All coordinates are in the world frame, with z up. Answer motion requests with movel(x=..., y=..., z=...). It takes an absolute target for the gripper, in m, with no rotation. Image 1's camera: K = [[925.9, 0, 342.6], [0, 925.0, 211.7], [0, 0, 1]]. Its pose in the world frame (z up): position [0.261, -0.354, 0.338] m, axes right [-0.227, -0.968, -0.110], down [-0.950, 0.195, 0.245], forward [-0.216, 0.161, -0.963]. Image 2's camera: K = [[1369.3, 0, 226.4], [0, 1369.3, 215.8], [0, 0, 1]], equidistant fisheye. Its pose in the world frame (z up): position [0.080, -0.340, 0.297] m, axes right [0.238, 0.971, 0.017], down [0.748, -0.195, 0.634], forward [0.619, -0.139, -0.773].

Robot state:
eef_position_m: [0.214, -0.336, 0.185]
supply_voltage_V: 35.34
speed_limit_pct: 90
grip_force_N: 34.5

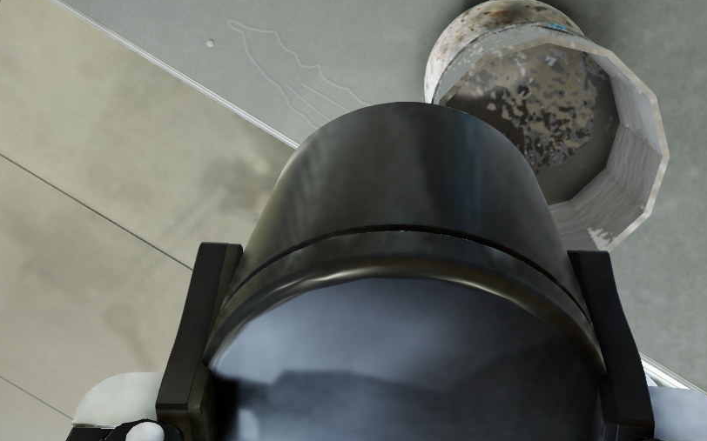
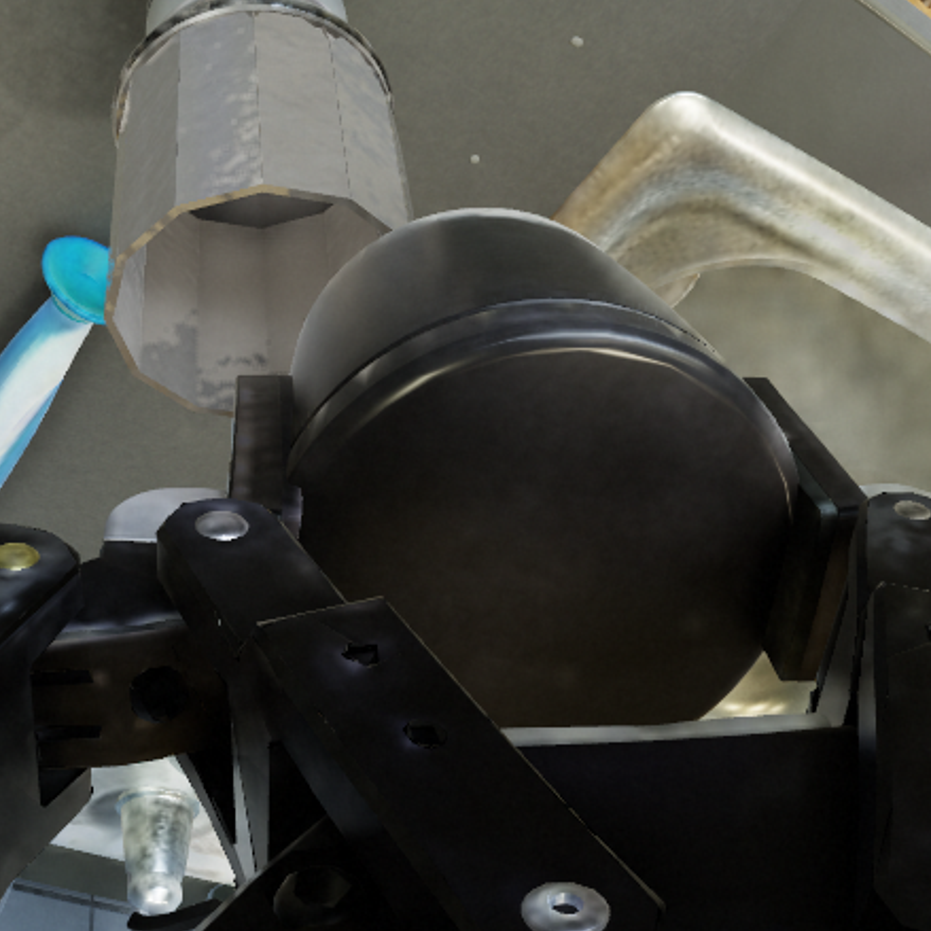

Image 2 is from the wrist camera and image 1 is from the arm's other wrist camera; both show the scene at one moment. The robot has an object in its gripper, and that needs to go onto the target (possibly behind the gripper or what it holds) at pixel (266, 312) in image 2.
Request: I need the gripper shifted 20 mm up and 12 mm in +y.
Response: movel(x=0.214, y=-0.324, z=0.205)
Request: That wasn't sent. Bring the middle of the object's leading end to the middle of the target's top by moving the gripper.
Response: movel(x=0.215, y=-0.365, z=0.163)
